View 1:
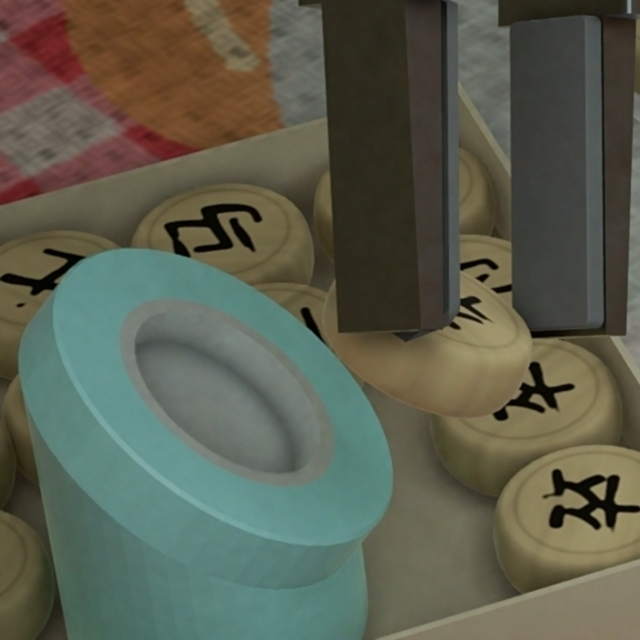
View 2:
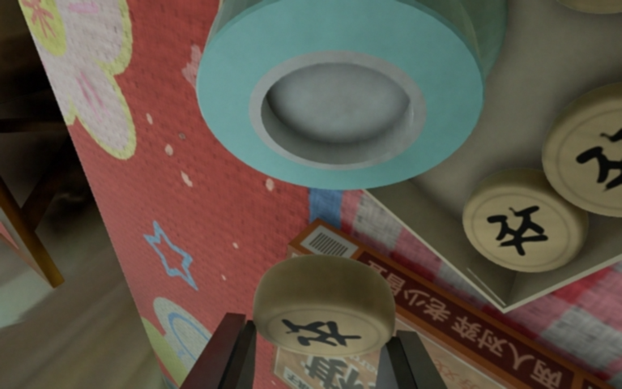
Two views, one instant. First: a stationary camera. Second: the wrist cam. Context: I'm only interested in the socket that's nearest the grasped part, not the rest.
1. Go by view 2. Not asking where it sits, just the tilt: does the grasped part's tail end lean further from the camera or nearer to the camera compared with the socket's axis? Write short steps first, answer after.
Leading end at [325, 284]
10 mm back along its center line: [322, 330]
If it were straight, that would be at [322, 333]
The difference has a component of 1.8 px nearer to the camera
At about 0.82 px/mm, that's 1.8 / 0.82 = 2.2 mm
Its tail end leans asin(2.2 / 10) = 13° that way, so its leading end points further from the camera
Final answer: nearer
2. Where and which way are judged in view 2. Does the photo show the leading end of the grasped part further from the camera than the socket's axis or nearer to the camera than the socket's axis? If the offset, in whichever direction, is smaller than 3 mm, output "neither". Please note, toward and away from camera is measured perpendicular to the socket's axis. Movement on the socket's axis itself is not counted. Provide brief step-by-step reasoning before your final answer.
View 2: leading end at [325, 284], socket at [335, 122]
View 1: leading end at [409, 367], socket at [228, 391]
Let g be the gap along the axis, d the offset away from view 2's camera, and s the offset to the right in view 2
s ≈ -0.3 mm
In view 2 it looks 34.3 mm out along the axis: 0.76 g + 0.65 d = 34.3
In view 1 it looks 17.7 mm out along the axis: 0.85 g - 0.28 d + 0.45 s = 17.7
Solving: g = 27.7 mm, d = 20.4 mm
Final answer: further
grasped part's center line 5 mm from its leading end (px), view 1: [425, 336]
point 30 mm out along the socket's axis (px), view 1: [344, 245]
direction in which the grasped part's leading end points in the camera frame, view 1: [-0.43, 0.83, 0.35]
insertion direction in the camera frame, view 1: [-0.57, 0.68, 0.45]
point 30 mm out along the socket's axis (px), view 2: [327, 264]
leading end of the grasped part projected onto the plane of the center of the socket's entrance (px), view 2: [331, 175]
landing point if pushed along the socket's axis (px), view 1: [299, 501]
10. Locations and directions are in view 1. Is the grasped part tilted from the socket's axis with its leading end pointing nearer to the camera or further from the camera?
nearer
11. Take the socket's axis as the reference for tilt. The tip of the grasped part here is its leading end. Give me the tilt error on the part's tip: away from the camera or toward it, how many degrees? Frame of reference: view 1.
Toward the camera, 6°
